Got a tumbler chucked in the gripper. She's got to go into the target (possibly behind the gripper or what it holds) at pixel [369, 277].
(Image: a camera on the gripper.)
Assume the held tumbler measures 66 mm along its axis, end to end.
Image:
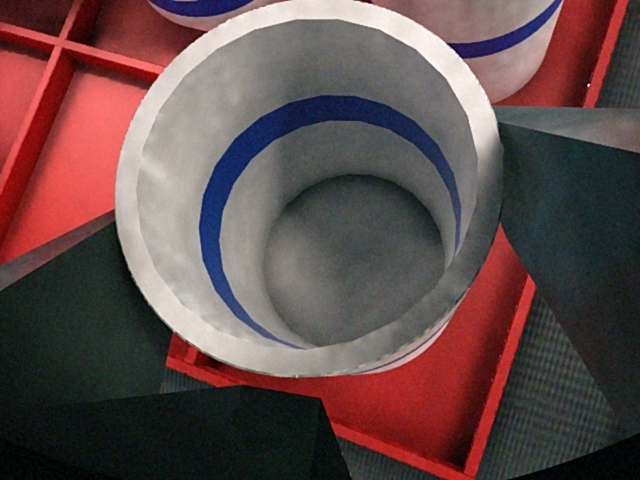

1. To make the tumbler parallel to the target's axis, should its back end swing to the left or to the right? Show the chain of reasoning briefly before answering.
Leading end at (358,272)
50 mm back along its center line: (321,208)
If it were straight, that would be at (305,221)
The difference has a component of 15.4 px to the right
At about 6.42 px/mm, that's 15.4 / 6.42 = 2.4 mm
Its back end leans asin(2.4 / 50) = 3° that way, so its leading end points to the left
Final answer: left

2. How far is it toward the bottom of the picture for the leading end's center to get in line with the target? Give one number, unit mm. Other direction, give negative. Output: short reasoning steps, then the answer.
Leading end at (358,272), target at (369,277)
Gap along the axis ≈ 30.2 mm
Pushed straight in, it lands at (377,290)
Its miss has a component of 12.7 px toward the bottom of the picture
Scale that way ≈ 3.8 px/mm
Offset = 12.7 / 3.8 = 3.3 mm
Final answer: -3.3

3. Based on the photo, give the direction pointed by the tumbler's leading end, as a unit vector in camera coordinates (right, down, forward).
[0.17, 0.24, 0.96]
